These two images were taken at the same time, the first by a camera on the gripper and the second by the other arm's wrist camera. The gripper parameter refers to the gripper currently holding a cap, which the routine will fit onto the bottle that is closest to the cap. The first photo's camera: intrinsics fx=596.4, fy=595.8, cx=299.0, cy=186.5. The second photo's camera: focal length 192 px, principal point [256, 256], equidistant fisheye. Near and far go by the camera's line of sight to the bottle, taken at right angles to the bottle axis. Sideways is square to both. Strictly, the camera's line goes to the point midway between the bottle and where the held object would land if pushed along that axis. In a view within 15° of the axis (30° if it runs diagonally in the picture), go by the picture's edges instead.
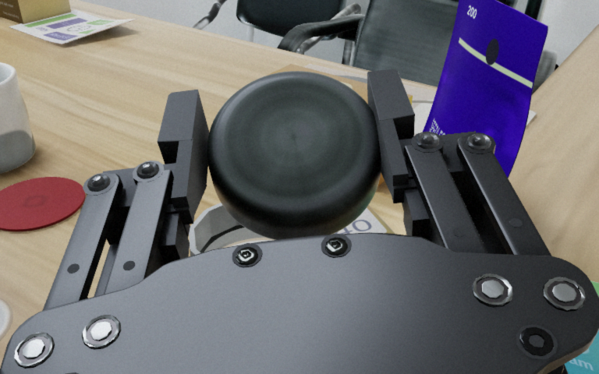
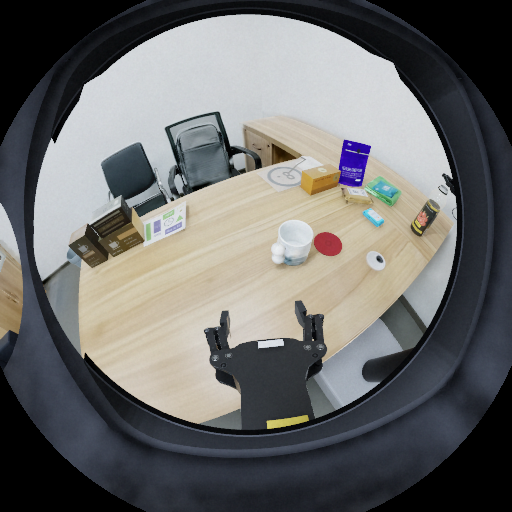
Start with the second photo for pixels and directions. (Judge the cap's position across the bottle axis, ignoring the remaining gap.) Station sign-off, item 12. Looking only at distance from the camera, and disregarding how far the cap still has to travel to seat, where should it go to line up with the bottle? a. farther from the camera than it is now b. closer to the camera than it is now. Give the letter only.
b
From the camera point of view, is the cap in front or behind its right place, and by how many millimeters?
Behind, 8 mm
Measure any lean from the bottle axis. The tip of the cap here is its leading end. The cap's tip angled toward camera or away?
toward
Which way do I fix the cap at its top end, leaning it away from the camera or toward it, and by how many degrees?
Toward the camera, 16°
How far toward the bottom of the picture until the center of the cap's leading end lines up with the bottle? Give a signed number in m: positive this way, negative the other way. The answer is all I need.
0.007
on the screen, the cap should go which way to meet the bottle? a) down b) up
a
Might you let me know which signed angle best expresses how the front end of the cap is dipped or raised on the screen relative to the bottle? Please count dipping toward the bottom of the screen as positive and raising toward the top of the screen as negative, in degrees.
-28°
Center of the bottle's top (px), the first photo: [256, 231]
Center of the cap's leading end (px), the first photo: [296, 164]
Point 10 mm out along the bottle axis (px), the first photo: [254, 199]
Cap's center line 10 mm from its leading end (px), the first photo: [294, 143]
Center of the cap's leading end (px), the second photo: [445, 181]
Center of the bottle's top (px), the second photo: [444, 187]
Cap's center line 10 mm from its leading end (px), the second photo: [447, 180]
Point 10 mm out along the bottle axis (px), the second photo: [445, 185]
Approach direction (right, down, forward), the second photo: [0.05, 0.56, 0.82]
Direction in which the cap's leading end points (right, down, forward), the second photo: [-0.41, 0.28, 0.87]
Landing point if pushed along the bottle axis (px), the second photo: [443, 185]
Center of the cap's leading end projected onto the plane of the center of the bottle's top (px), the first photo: [296, 226]
